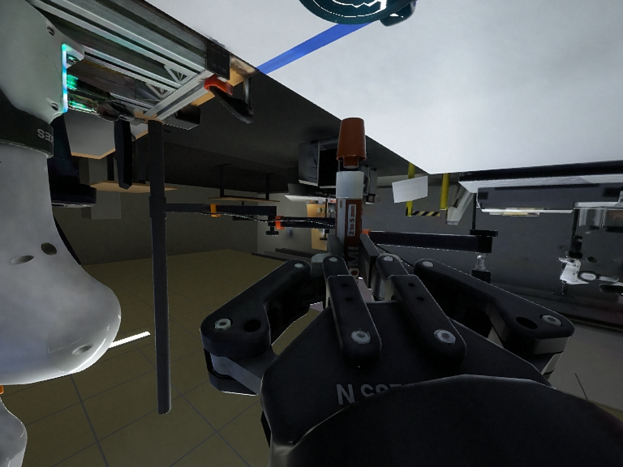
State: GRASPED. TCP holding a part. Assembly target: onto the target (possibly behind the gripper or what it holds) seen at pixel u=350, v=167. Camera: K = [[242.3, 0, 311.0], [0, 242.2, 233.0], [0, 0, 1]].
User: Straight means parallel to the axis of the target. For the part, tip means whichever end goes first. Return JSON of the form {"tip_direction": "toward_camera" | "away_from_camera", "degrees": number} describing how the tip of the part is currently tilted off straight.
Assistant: {"tip_direction": "toward_camera", "degrees": 6}
